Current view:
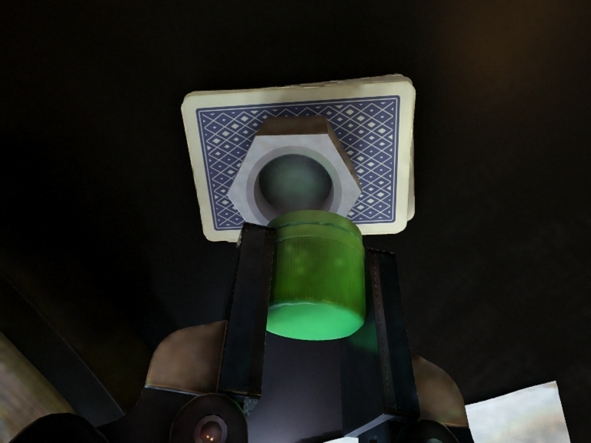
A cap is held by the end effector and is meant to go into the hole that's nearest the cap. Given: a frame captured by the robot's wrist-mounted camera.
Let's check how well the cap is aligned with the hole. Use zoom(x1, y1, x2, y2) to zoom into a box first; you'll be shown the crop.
zoom(220, 90, 470, 340)
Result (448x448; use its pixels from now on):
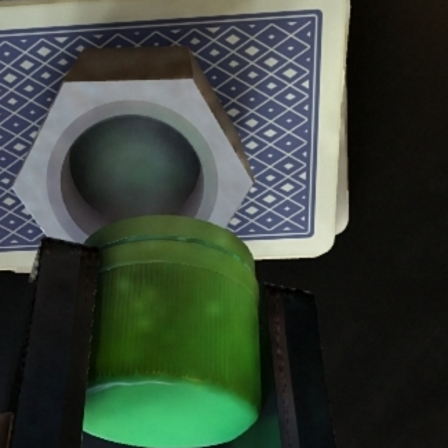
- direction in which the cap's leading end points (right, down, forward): [0.06, -0.83, 0.56]

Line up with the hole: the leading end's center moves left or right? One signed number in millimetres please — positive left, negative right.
6.2

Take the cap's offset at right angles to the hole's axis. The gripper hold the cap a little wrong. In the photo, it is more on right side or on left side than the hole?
Right side
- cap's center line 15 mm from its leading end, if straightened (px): (165, 318)
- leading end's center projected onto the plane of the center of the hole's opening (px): (165, 186)
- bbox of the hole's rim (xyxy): [60, 114, 203, 250]
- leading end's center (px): (165, 265)
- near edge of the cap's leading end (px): (171, 213)
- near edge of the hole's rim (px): (135, 114)
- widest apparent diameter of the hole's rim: 144 px
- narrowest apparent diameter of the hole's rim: 135 px
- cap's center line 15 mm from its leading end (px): (161, 363)
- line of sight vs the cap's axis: 58°
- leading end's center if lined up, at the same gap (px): (121, 263)

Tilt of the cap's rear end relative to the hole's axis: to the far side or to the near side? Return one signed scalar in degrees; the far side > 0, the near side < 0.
32

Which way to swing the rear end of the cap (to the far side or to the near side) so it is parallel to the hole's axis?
near side
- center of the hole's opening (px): (131, 185)
